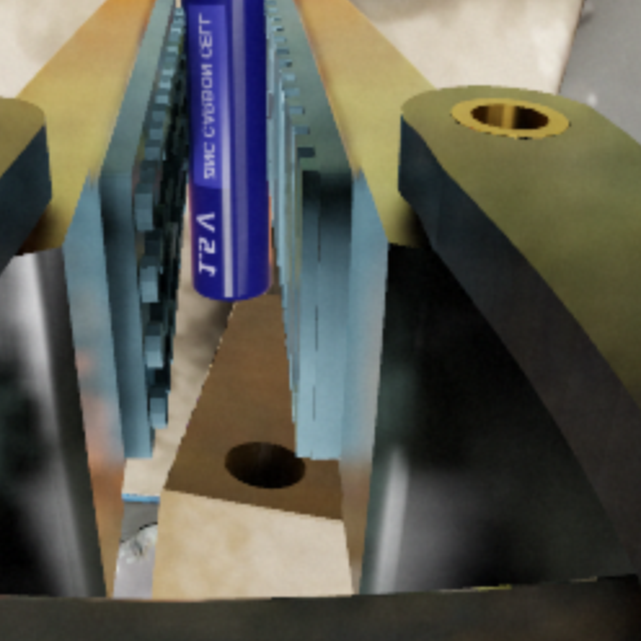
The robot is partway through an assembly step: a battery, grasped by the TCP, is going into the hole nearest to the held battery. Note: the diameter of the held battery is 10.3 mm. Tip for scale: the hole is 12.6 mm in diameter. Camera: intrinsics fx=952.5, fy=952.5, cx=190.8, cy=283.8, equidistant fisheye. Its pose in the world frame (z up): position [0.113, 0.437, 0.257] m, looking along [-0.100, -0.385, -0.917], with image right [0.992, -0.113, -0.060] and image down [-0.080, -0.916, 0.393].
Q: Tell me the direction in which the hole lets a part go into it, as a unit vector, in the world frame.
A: [-0.20, -0.98, 0.00]

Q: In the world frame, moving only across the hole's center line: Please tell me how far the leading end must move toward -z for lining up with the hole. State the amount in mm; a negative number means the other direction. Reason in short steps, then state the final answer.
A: Move to the right ≈ 7.9 mm, along [0.98, -0.20, 0.06]
Move away from the viewer ≈ 8.6 mm, along [0.06, -0.01, -1.00]
z: 7.9 × 0.06 + 8.6 × -1.0 = -8.1 mm
So: 8.1

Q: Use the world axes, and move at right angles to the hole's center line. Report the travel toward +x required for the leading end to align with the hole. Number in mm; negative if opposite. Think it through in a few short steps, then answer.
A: Move to the right ≈ 7.9 mm, along [0.98, -0.20, 0.06]
Move away from the viewer ≈ 8.6 mm, along [0.06, -0.01, -1.00]
x: 7.9 × 0.98 + 8.6 × 0.06 = 8.3 mm
So: 8.3

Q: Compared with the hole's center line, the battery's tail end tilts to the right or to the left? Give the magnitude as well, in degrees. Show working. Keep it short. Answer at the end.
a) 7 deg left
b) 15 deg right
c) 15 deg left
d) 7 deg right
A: Leading end at (231, 286)
30 mm back along its center line: (226, 55)
If it were straight, that would be at (257, 56)
The difference has a component of 30.7 px to the left
At about 8.42 px/mm, that's 30.7 / 8.42 = 3.6 mm
Its tail end leans asin(3.6 / 30) = 7° that way, so its leading end points to the right
So: a

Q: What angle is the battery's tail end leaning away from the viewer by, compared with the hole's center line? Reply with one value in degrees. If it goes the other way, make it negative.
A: -1

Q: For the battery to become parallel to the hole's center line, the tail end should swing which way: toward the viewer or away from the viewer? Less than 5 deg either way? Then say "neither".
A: neither

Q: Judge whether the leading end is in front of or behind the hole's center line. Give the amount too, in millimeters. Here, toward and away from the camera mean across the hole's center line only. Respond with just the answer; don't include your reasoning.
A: 8.6 mm in front

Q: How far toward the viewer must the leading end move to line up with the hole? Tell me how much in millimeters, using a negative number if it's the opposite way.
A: -8.6

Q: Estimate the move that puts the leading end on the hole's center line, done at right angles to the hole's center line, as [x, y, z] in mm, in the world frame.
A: [8.2, -1.7, -8.1]

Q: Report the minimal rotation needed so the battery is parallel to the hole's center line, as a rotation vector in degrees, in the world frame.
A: [-1, 0, -7]

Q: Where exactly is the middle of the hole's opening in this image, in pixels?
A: (265, 464)

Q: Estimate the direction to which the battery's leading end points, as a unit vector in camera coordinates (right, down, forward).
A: [0.04, 0.92, 0.40]

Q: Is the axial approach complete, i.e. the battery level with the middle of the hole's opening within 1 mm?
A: no

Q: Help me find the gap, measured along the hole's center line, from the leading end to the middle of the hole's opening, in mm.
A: 32.2

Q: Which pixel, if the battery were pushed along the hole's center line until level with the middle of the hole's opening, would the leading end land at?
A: (208, 490)
